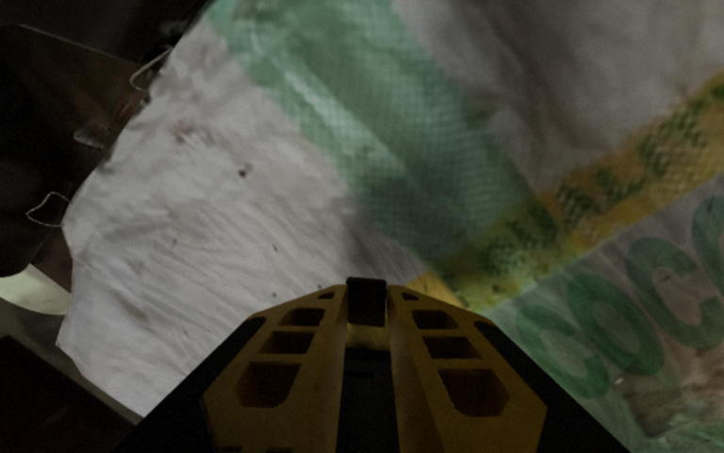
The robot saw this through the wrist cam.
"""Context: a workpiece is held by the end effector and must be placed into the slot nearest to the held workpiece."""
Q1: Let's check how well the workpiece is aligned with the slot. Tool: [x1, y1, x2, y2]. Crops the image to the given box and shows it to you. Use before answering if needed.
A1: [290, 270, 440, 420]
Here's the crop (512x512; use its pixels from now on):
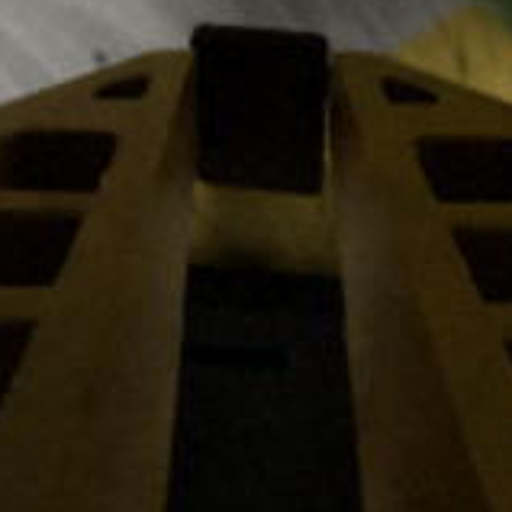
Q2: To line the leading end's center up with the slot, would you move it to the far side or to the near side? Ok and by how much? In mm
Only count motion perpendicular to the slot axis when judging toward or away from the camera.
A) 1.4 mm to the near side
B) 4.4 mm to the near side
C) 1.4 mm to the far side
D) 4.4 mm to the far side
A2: B
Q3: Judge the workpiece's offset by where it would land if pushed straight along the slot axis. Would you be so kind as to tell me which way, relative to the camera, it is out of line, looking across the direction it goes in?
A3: Away from the camera
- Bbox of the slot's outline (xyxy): [167, 341, 288, 372]
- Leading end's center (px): [259, 185]
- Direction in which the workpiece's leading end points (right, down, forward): [0.01, 0.91, 0.42]
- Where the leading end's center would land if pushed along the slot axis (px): [258, 324]
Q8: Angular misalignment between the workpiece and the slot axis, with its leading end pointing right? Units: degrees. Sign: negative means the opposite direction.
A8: 0
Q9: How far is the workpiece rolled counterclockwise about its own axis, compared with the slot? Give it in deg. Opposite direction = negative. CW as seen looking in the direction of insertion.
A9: -4
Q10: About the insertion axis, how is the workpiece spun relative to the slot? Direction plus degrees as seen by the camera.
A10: CW 4°
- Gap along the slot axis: 31.6 mm
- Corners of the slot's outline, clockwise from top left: [170, 341], [288, 349], [287, 372], [167, 363]
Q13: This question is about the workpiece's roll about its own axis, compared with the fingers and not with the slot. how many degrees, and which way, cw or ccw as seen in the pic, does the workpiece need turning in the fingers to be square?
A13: 7° ccw
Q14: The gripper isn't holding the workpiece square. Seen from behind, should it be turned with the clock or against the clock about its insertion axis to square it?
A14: It should be turned against the clock.
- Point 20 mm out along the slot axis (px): [225, 273]
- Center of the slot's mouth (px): [228, 356]
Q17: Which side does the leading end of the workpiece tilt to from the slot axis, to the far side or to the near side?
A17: Near side
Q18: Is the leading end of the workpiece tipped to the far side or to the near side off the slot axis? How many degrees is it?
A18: 5 deg to the near side
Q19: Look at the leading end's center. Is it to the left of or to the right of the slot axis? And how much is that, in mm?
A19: 4.5 mm right
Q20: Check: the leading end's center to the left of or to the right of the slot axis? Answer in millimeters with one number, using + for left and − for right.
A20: -4.5
